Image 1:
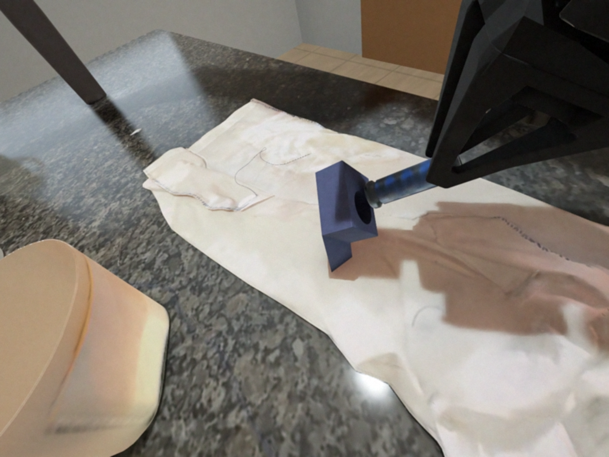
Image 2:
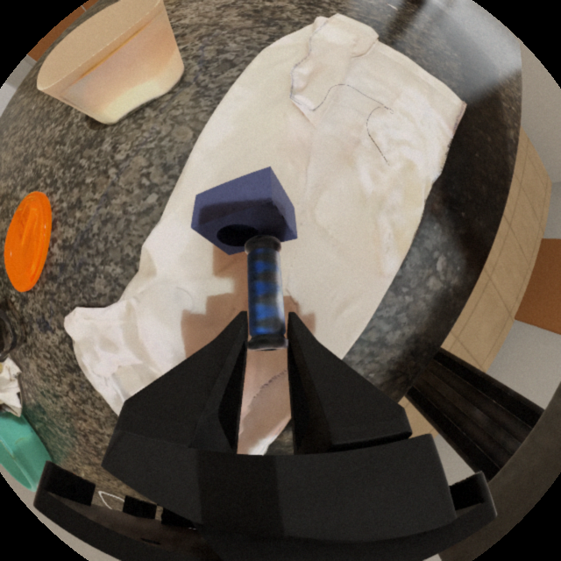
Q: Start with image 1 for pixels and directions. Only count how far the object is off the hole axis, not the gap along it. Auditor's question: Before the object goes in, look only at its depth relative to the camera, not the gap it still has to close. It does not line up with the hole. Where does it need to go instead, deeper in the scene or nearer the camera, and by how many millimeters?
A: Nearer the camera, 13 mm
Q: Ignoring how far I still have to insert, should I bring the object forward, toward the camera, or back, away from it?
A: I should bring it forward.
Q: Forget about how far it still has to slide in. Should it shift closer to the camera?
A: Yes
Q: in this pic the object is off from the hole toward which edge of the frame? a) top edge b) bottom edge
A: a
